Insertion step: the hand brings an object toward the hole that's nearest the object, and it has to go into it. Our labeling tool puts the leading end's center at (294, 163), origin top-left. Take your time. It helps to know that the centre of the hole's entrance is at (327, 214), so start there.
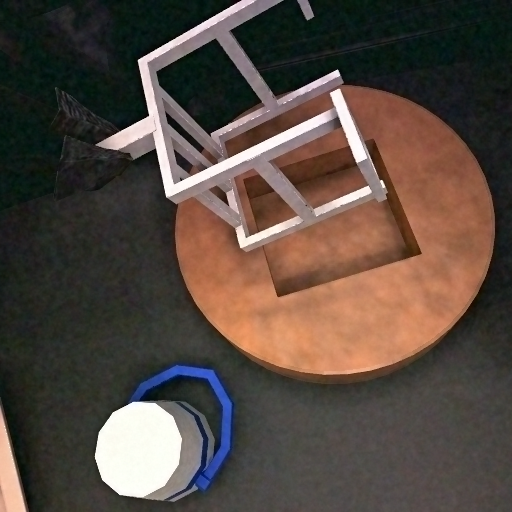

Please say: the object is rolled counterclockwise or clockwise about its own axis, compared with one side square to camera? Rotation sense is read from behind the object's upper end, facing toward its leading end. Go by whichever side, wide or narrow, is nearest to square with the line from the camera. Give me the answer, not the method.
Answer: Clockwise
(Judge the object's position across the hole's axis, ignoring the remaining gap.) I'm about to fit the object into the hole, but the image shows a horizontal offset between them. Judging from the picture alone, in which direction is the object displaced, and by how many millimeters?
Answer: Left, 13.7 mm.
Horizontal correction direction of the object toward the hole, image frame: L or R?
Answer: R
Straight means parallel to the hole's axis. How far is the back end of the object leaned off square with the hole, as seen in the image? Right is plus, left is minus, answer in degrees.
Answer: -15°
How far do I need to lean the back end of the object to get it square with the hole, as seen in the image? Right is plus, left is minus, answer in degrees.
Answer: 15°
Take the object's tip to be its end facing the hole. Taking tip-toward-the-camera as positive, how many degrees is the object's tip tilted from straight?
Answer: -2 degrees
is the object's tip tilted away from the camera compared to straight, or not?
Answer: yes
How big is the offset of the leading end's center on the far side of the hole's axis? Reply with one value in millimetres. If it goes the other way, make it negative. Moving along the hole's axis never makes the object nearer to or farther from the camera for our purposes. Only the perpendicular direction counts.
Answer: 13.4
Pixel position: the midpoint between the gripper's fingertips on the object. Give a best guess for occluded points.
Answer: (127, 150)
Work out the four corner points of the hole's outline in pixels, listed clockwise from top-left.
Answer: (242, 179), (373, 138), (422, 254), (277, 297)
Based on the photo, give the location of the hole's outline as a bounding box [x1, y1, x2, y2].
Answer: [242, 138, 422, 297]
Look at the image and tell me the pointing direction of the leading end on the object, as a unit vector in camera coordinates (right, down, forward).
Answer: [0.40, 0.28, 0.88]
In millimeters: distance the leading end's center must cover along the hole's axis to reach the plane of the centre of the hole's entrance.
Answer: 34.1 mm
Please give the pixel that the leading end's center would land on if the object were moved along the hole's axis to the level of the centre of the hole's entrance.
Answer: (299, 195)
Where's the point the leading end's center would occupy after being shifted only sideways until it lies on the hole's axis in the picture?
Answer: (325, 184)
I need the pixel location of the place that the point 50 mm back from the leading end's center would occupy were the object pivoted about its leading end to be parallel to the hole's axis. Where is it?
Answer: (283, 100)
